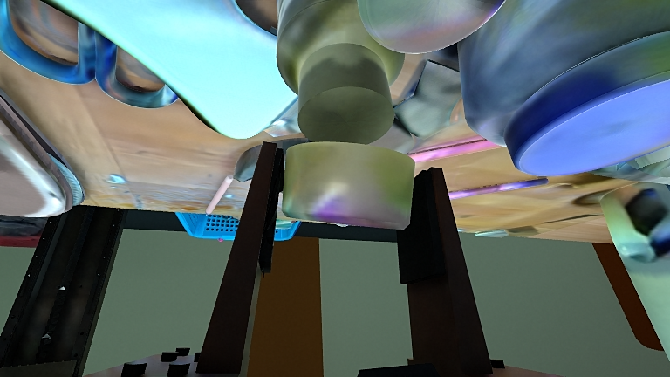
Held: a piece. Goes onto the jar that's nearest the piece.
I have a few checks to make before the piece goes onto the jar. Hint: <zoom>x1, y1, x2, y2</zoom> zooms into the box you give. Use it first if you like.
<zoom>210, 10, 440, 240</zoom>
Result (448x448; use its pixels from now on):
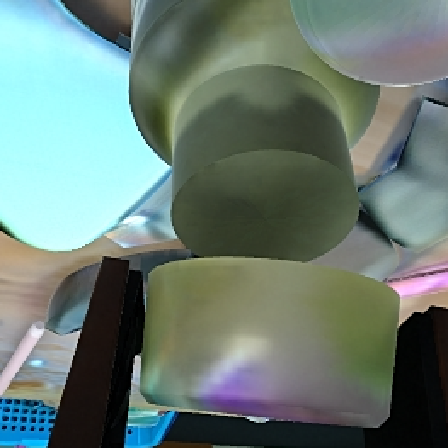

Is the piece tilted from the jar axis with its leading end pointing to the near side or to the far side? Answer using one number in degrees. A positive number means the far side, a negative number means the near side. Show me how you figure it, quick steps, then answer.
If it were straight, the piece would be seen about 60° from end-on
It's seen about 78° from end-on
Its back end leans 78 - 60 = 18° to the far side, so its leading end points to the near side
Answer: -18

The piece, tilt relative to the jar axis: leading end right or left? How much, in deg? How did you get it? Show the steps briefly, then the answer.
Leading end at (272, 294)
20 mm back along its center line: (262, 398)
If it were straight, that would be at (281, 393)
The difference has a component of 21.0 px left
At about 5.56 px/mm, that's 21.0 / 5.56 = 3.8 mm
Its back end leans asin(3.8 / 20) = 11° that way, so its leading end points right
Answer: right, 11 deg

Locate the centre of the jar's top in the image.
(266, 219)

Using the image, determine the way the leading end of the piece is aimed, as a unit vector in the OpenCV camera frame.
[0.10, -0.99, 0.10]

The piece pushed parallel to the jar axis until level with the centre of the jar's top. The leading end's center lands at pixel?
(265, 219)
